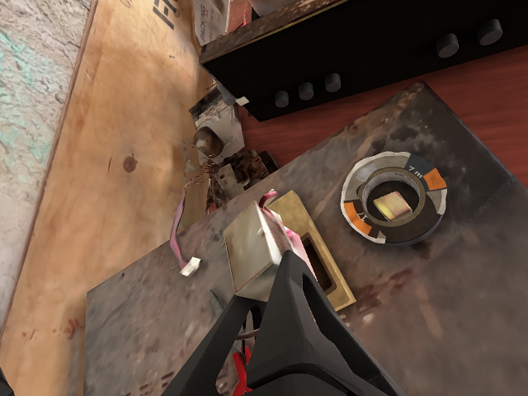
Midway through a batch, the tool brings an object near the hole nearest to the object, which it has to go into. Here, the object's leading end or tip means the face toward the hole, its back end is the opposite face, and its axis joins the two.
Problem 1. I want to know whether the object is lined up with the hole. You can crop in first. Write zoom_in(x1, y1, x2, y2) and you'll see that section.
zoom_in(220, 190, 350, 320)
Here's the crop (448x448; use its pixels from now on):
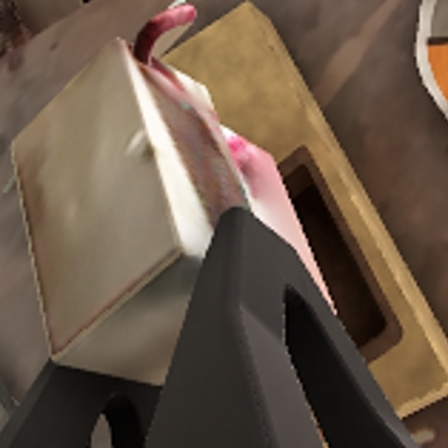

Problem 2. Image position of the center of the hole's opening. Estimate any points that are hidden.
(299, 274)

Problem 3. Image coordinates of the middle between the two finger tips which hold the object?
(186, 276)

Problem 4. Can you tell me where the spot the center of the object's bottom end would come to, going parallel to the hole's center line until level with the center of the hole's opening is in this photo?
(297, 274)

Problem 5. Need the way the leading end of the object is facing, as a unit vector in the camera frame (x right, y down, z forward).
[0.64, 0.37, 0.67]

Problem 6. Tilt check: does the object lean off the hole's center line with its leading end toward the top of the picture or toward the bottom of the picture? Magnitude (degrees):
down, 2°

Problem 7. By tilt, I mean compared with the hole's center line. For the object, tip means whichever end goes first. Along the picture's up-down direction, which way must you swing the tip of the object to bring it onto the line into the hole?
Upward

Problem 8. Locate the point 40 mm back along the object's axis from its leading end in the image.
(118, 214)

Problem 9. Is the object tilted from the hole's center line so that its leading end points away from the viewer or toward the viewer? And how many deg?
toward, 13°

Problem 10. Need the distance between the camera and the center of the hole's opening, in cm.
20.2 cm

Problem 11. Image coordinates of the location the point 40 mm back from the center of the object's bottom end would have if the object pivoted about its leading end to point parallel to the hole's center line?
(160, 235)

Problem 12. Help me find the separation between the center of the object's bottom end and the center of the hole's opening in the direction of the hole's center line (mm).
19 mm

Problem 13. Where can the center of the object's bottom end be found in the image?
(261, 264)
